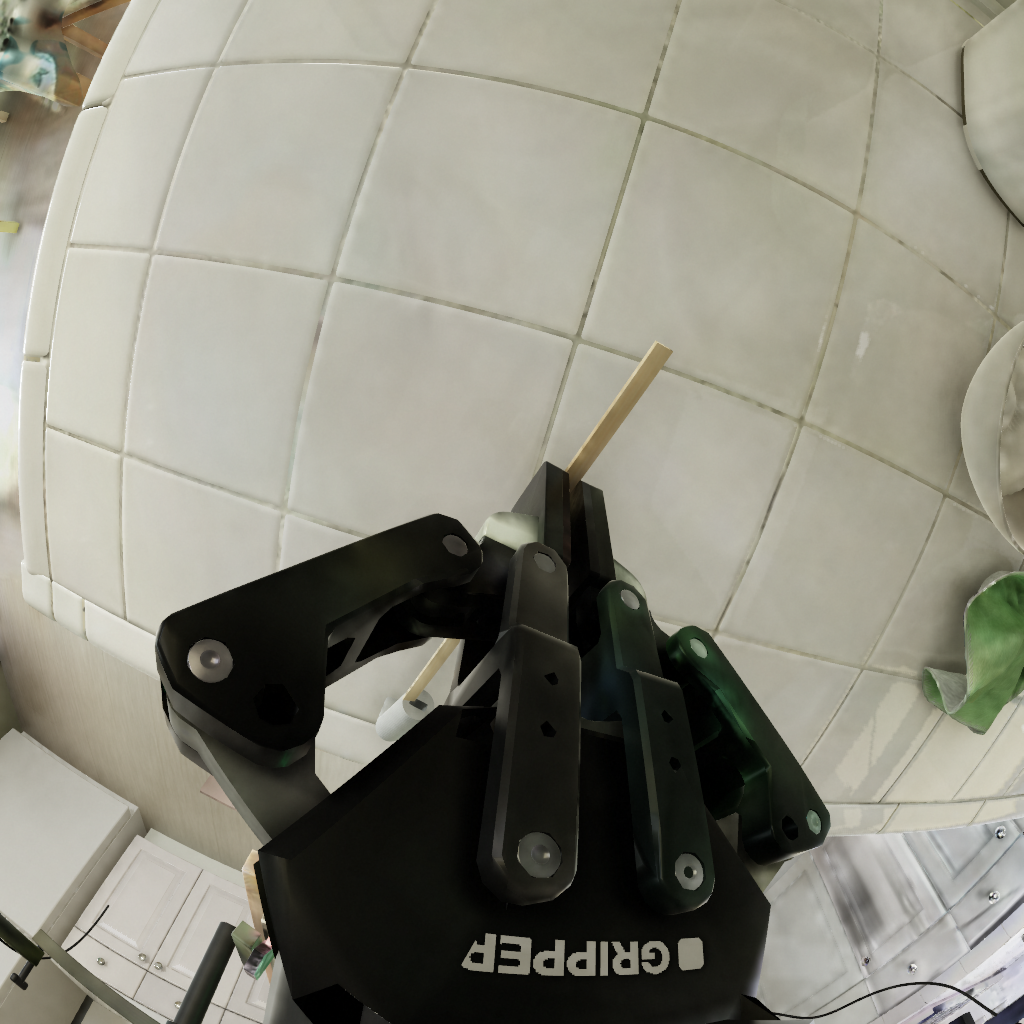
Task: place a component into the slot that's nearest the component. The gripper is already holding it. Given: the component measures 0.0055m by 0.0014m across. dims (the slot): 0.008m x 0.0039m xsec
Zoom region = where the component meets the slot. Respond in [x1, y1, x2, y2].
[360, 640, 460, 740]
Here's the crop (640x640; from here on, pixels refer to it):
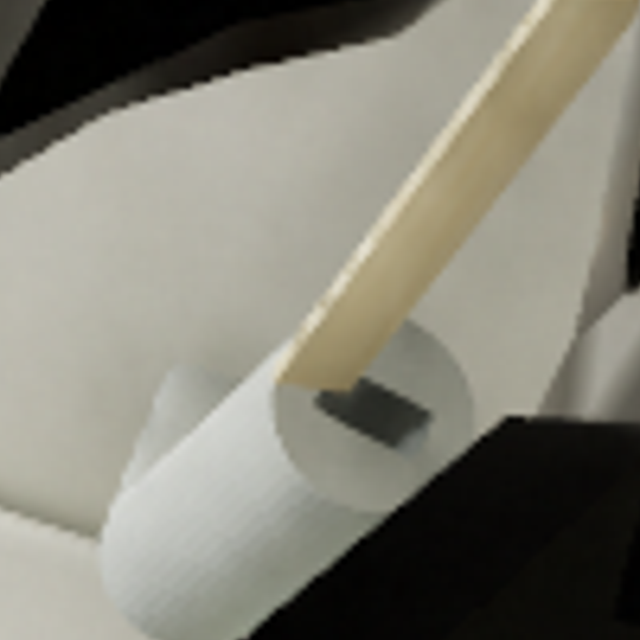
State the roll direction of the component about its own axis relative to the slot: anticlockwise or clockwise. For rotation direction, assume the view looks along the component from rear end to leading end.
anticlockwise
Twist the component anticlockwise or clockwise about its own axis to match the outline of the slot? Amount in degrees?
25.2° clockwise
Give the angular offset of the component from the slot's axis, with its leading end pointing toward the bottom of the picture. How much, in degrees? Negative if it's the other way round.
12.2
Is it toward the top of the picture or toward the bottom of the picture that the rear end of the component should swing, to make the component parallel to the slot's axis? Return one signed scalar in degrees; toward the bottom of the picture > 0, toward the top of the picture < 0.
12.2
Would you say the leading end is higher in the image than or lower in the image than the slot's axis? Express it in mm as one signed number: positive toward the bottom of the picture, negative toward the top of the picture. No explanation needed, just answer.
-0.2
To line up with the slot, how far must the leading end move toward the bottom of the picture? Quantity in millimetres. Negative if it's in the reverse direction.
0.2
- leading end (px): (311, 379)
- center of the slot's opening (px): (374, 410)
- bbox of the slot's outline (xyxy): [312, 359, 436, 462]
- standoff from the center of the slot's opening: 3.8 mm
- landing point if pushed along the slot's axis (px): (295, 393)
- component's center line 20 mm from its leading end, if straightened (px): (404, 295)
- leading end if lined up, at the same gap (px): (391, 396)
